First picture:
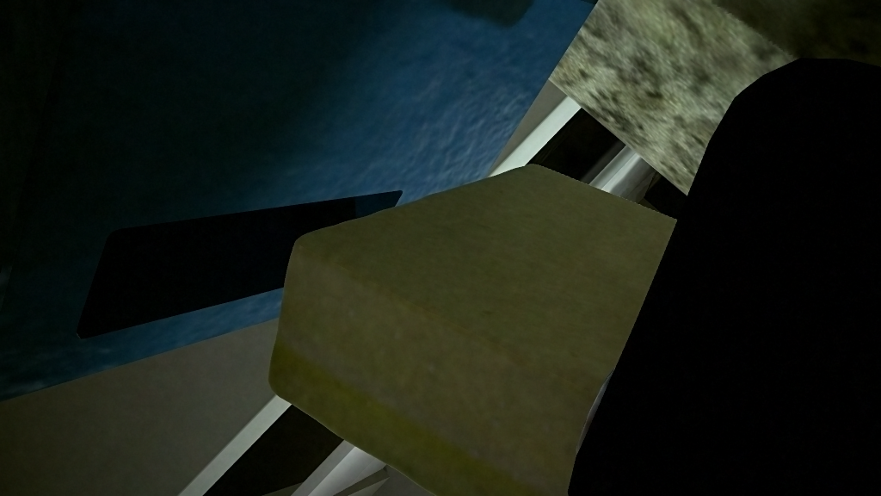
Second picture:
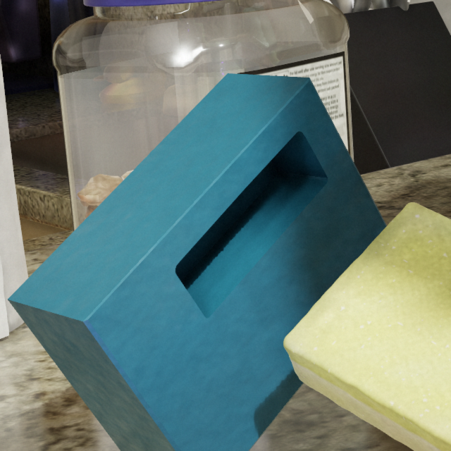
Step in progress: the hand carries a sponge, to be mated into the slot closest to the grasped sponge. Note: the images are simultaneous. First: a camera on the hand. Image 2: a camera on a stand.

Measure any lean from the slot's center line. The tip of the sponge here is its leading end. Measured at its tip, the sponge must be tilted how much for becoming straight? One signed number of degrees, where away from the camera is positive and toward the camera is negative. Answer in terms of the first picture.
-6°

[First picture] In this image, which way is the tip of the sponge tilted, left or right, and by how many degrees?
Left, 16 degrees

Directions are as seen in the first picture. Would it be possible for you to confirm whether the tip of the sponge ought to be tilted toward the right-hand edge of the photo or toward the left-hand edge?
It ought to be tilted toward the right-hand edge.

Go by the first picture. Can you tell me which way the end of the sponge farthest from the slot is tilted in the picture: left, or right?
Right

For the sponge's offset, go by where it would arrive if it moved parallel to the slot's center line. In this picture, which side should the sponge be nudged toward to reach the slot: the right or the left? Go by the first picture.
It should be nudged toward the left.

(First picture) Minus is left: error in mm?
19 mm

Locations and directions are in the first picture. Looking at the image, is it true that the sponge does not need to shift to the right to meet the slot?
Yes

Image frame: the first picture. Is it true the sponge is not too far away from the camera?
Yes

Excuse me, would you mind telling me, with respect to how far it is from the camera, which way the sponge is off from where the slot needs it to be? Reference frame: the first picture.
Too near the camera

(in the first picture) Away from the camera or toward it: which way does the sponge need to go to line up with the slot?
away

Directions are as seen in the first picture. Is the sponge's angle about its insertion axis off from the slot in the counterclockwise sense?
Yes.
